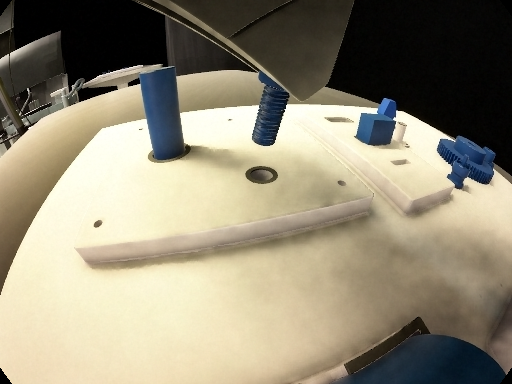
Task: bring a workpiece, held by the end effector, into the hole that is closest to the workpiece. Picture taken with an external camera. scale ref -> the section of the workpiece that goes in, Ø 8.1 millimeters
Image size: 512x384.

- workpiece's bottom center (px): (263, 139)
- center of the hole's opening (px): (261, 174)
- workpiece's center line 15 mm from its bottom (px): (274, 99)
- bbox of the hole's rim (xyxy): [250, 168, 273, 180]
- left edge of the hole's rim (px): (250, 173)
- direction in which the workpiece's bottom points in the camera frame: [-0.21, 0.67, 0.71]
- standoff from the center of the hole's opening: 15.8 mm
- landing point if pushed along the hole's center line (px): (261, 178)
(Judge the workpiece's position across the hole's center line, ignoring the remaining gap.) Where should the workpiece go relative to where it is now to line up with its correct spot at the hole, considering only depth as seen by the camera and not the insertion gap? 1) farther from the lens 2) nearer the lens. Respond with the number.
1
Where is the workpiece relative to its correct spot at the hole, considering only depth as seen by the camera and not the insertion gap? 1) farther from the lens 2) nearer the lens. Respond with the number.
2
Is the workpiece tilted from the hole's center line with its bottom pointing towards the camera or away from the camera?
away
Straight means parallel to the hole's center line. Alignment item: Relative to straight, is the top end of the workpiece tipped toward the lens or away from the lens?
The top end is tipped 8° toward the lens.
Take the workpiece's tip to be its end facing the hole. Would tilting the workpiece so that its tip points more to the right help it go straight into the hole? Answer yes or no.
yes
